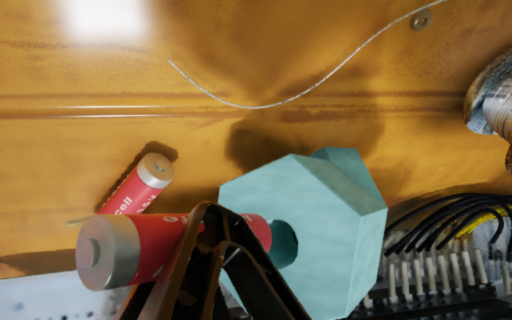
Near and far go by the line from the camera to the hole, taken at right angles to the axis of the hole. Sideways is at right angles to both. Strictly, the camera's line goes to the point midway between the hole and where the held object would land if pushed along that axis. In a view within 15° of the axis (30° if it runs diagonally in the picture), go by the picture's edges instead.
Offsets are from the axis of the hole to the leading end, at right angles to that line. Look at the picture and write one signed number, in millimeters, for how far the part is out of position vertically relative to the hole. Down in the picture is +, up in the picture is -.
-3.9 mm
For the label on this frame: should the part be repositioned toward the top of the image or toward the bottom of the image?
Bottom
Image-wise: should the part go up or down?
Down
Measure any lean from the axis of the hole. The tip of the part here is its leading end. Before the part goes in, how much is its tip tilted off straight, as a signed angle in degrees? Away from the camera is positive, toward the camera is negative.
-6°
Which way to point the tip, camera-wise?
Away from the camera.
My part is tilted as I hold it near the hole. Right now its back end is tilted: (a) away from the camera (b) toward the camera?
a
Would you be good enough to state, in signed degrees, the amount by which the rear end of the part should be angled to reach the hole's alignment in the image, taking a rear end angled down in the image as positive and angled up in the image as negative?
+6°
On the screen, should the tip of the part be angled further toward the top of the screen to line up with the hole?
Yes
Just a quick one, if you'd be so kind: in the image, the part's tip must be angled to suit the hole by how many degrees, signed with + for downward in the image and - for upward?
-6°
